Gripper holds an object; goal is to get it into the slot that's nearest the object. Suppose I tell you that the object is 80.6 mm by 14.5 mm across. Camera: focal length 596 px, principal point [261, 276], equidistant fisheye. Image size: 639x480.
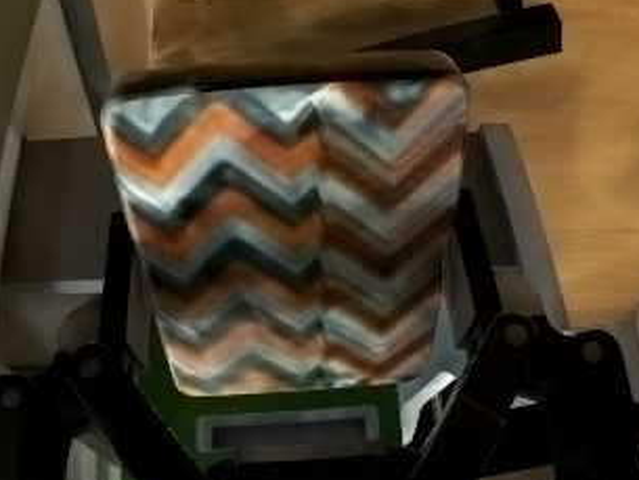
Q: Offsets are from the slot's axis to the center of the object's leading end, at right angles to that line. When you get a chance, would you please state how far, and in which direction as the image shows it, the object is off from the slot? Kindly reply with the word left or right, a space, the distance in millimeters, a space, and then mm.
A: right 8 mm
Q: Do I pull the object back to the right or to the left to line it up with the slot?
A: left
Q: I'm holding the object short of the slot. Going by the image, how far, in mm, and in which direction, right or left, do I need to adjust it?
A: 8 mm, left
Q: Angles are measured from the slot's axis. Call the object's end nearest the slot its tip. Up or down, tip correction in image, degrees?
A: Up 21.9°
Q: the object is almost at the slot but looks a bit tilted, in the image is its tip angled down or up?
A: its tip is angled down.
